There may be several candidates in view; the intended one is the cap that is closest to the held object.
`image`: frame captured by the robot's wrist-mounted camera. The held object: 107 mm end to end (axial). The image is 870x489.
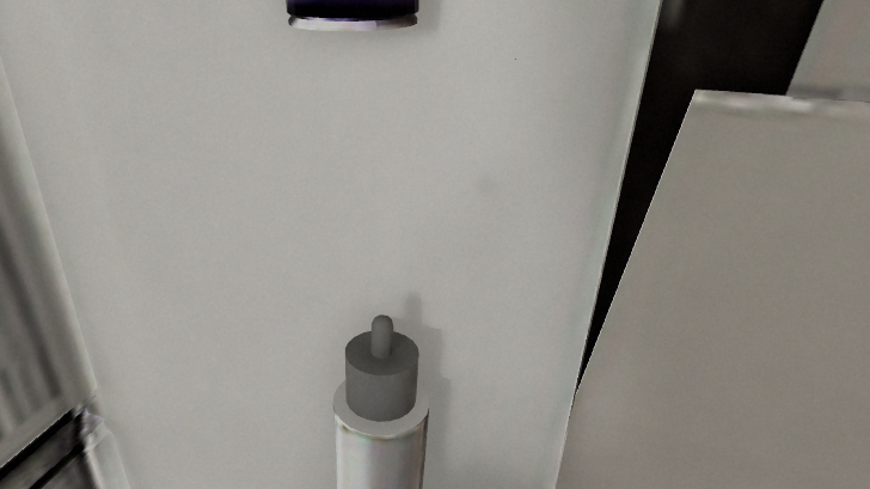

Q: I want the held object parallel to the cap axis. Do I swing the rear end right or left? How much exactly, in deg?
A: 1 deg right

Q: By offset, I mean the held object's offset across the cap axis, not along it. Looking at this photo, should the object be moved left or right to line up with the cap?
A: It should be moved left.

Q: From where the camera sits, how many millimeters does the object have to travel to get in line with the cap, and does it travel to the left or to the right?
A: 3.0 mm, to the left

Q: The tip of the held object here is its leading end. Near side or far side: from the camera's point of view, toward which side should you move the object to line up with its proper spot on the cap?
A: Far side

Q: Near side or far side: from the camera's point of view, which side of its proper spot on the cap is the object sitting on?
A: Near side

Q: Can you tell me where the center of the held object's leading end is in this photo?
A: (382,316)

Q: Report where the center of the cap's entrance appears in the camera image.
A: (353,22)

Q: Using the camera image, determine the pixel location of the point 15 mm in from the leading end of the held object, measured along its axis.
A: (380,409)

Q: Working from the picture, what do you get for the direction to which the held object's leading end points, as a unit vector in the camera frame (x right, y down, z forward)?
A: [0.01, -0.85, -0.52]

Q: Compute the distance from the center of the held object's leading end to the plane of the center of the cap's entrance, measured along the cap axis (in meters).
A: 0.0322

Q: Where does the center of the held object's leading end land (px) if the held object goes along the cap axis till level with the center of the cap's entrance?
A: (383,27)

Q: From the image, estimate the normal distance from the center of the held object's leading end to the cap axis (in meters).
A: 0.0051
